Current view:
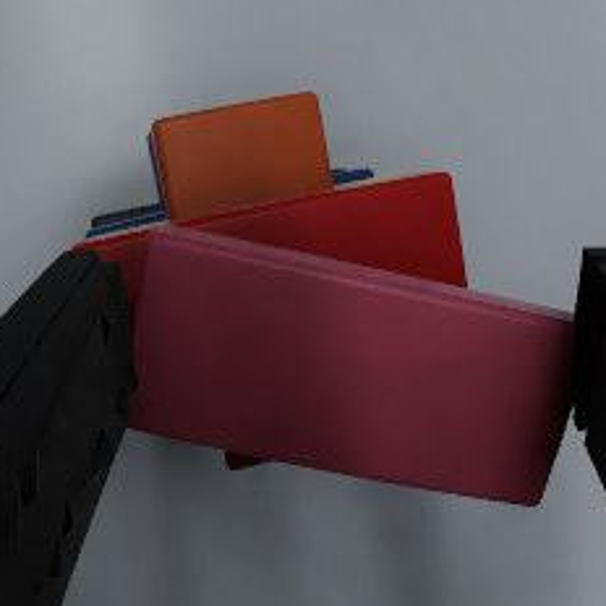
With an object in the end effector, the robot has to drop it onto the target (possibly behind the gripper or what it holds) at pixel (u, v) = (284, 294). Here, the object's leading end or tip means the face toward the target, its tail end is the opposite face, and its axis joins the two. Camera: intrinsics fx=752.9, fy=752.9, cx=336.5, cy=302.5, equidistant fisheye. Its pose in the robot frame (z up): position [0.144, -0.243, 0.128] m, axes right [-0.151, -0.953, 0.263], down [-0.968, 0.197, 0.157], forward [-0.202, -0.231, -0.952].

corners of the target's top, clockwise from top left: (64, 246), (454, 168), (479, 337), (109, 428)
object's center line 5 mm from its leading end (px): (355, 376)
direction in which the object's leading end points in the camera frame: [-0.01, -0.23, 0.97]
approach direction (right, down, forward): [-0.26, -0.16, 0.95]
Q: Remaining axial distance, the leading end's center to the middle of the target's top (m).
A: Hard to tell from nearly end-on: roughly 0.0050 to 0.0160 m. A side view would help.
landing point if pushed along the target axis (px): (334, 344)
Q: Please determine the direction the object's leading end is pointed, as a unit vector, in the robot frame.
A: [0.02, -0.26, -0.97]
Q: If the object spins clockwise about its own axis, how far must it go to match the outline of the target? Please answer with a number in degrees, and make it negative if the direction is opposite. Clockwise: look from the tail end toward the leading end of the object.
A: -22
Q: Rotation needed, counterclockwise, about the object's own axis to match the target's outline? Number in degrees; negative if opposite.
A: 22
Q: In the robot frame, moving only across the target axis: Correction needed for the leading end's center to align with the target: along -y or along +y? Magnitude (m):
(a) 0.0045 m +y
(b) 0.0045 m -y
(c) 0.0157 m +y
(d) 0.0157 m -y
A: a
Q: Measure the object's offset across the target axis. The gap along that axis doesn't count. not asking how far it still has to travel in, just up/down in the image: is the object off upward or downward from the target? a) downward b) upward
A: a
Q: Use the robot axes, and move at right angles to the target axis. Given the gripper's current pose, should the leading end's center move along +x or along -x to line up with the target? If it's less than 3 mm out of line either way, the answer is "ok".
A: +x
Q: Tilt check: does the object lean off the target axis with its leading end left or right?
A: right
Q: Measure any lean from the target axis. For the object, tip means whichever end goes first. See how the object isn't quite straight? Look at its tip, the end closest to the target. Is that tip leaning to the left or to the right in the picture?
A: Right
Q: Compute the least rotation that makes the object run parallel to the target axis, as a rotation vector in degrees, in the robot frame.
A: [15, 1, 0]
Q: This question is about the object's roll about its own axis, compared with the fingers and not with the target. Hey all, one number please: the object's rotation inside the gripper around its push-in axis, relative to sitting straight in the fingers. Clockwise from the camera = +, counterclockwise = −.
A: 13°
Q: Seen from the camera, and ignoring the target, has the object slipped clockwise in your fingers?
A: Yes
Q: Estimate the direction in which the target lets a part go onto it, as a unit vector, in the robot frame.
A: [0.00, 0.00, -1.00]
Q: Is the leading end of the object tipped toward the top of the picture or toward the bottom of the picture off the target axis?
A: up
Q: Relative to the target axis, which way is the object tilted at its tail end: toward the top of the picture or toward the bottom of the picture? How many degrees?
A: down, 4°
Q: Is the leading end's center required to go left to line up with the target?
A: yes
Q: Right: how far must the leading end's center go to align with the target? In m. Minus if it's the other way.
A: -0.0055
